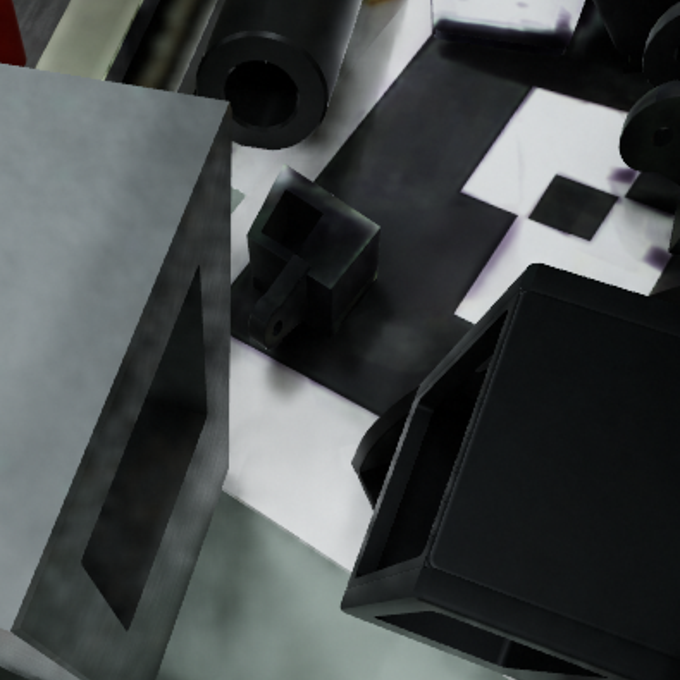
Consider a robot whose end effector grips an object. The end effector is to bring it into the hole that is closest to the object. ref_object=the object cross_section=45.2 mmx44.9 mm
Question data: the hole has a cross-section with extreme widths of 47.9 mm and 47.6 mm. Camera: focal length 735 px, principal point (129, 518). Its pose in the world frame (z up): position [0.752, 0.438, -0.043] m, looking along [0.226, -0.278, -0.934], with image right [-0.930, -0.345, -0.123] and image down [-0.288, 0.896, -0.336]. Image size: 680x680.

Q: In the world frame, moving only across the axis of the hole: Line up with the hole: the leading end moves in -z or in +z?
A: -z
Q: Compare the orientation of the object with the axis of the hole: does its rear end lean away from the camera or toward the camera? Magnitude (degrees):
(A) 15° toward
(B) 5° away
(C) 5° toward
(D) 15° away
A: B
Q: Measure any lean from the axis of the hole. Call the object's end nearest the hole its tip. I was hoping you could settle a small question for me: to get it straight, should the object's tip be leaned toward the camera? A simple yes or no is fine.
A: No
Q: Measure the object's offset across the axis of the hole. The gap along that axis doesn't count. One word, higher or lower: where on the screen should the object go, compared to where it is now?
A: lower
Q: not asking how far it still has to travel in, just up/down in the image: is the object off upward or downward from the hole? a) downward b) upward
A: b
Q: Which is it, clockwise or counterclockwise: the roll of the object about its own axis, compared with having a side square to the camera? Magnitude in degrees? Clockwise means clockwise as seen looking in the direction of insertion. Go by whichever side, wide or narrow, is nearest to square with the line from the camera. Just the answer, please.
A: 18° clockwise
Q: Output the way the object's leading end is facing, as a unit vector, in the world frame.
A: [0.99, -0.04, 0.11]
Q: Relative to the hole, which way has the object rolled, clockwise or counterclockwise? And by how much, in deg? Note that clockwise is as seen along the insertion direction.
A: 9° counterclockwise
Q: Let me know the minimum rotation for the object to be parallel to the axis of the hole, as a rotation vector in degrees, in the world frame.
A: [0, 6, 2]
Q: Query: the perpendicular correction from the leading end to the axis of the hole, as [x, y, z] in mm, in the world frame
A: [0.0, 9.9, -6.9]
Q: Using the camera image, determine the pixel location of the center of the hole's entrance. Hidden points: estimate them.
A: (158, 471)
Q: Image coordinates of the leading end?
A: (417, 465)
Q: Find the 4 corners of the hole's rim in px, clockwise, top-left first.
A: (199, 261), (207, 415), (127, 633), (80, 562)
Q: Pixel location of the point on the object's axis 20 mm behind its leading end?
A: (551, 512)
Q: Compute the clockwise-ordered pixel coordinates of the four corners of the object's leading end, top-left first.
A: (532, 256), (412, 597), (336, 610), (420, 381)
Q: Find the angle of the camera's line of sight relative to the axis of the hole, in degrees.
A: 78
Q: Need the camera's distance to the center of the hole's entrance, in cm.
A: 12.3 cm
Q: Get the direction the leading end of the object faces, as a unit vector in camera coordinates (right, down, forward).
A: [-0.92, -0.36, 0.13]
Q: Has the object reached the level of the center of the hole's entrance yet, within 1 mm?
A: No
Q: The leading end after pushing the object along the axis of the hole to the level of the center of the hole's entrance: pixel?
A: (175, 400)
